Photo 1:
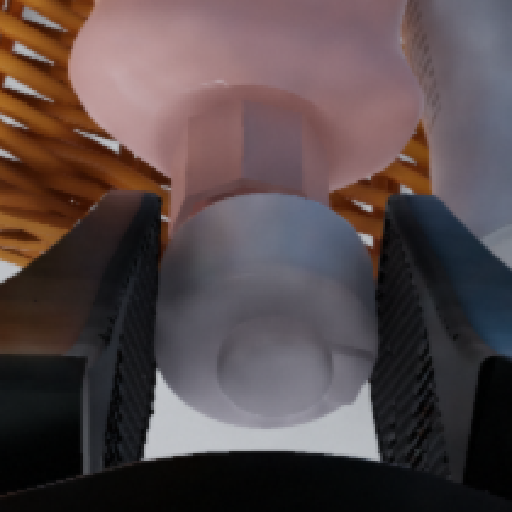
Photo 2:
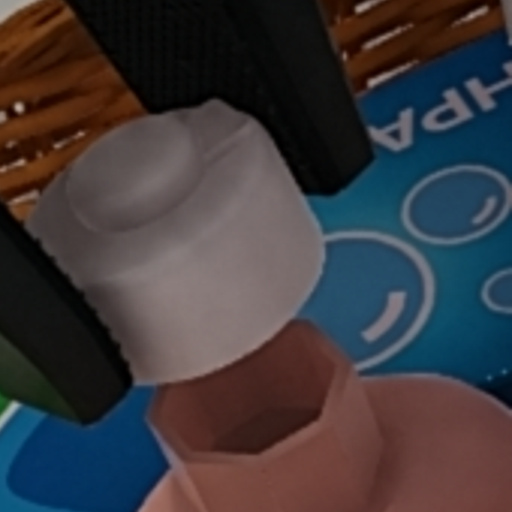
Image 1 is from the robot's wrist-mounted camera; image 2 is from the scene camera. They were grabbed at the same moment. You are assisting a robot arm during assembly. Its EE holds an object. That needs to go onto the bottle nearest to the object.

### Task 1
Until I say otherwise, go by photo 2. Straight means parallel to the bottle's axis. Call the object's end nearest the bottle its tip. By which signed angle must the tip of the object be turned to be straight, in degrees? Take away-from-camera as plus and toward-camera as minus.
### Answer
+8°
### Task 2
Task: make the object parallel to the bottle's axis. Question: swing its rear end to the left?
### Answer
no
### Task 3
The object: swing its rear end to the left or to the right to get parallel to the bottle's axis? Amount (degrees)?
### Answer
6° right
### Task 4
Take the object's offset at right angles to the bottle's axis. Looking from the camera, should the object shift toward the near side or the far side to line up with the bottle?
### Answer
Near side
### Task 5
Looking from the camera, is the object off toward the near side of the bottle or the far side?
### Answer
Far side
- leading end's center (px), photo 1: (267, 272)
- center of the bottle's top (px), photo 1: (249, 232)
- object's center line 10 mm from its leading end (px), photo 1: (266, 328)
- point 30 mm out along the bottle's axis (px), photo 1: (247, 431)
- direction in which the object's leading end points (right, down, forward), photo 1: [-0.08, -0.63, 0.77]
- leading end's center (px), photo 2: (199, 296)
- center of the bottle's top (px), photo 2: (244, 390)
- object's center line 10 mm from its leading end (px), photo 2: (155, 225)
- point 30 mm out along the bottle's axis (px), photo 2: (153, 188)
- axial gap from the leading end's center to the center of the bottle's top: 10.1 mm
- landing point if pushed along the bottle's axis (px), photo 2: (227, 359)
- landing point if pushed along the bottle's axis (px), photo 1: (267, 209)
